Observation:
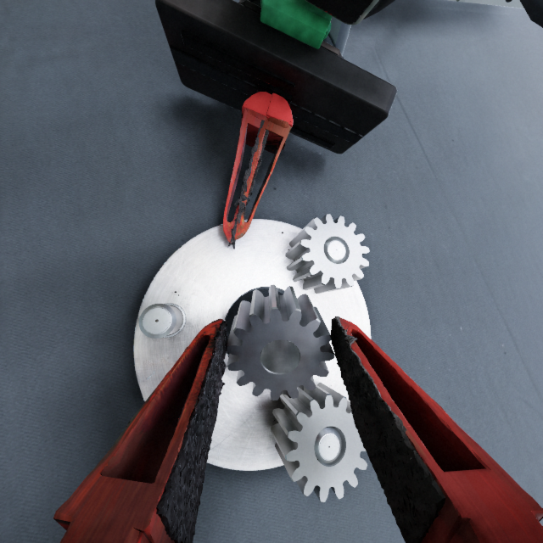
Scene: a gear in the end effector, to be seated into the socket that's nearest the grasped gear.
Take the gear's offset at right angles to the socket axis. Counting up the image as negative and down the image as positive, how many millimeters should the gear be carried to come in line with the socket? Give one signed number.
+4.1 mm
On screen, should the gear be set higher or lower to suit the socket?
lower
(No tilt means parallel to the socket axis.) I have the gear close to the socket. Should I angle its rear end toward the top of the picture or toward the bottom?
Top
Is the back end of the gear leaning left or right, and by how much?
Left, 12°
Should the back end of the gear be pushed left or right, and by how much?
Right, 12°
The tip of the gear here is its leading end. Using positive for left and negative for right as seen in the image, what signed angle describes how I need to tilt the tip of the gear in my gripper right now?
12°
